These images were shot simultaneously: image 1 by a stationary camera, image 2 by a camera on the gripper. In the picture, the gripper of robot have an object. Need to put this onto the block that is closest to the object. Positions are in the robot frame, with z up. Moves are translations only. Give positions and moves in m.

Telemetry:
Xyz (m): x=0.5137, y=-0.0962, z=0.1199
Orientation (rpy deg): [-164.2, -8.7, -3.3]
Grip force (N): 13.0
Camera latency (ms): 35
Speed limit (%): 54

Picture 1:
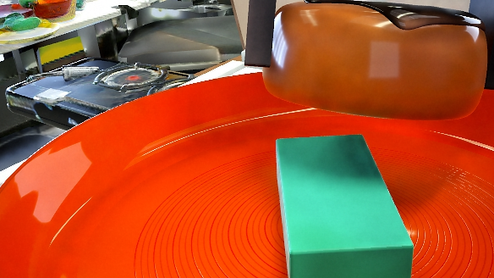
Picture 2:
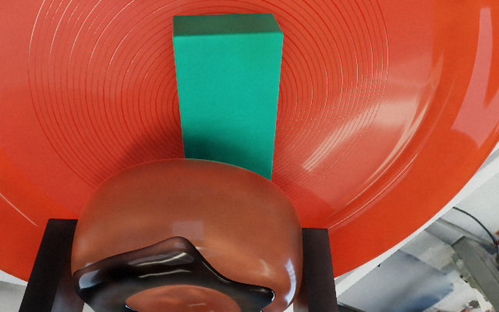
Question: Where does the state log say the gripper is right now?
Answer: x=0.5137, y=-0.0962, z=0.1199
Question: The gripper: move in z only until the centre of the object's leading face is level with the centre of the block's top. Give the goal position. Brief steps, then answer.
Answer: Now at x=0.5137, y=-0.0962, z=0.1199
Move by x=0.0000, y=0.0000, z=-0.0152
x: 0.5137 + 0.0000 = 0.5137
y: -0.0962 + 0.0000 = -0.0962
z: 0.1199 - 0.0152 = 0.1047
Final answer: x=0.5137, y=-0.0962, z=0.1047
